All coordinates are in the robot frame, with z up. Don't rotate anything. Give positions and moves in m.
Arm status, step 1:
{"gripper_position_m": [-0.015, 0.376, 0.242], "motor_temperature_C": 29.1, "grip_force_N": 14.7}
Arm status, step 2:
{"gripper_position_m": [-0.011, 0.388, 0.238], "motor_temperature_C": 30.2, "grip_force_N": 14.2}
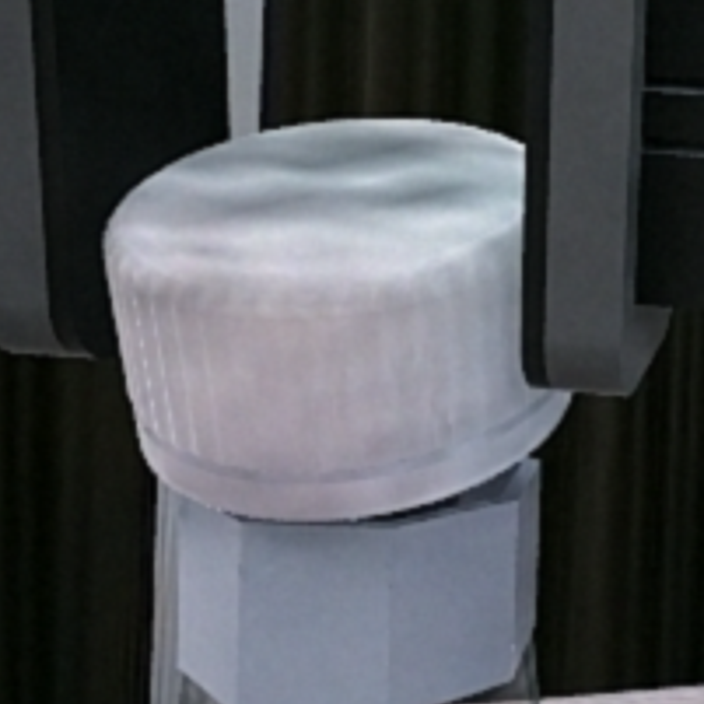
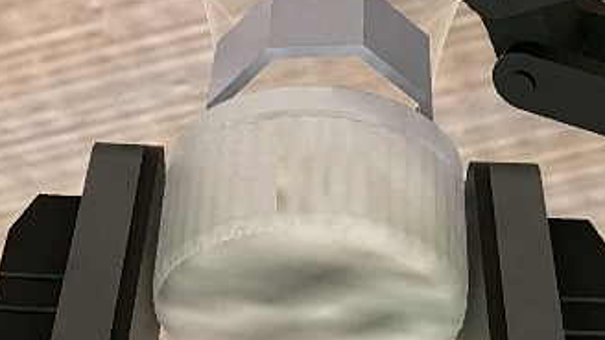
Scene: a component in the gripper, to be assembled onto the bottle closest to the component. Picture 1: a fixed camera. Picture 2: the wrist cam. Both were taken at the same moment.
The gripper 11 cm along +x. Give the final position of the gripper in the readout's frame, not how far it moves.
[0.099, 0.388, 0.238]
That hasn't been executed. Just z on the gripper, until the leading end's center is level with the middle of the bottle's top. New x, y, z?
[-0.011, 0.388, 0.232]
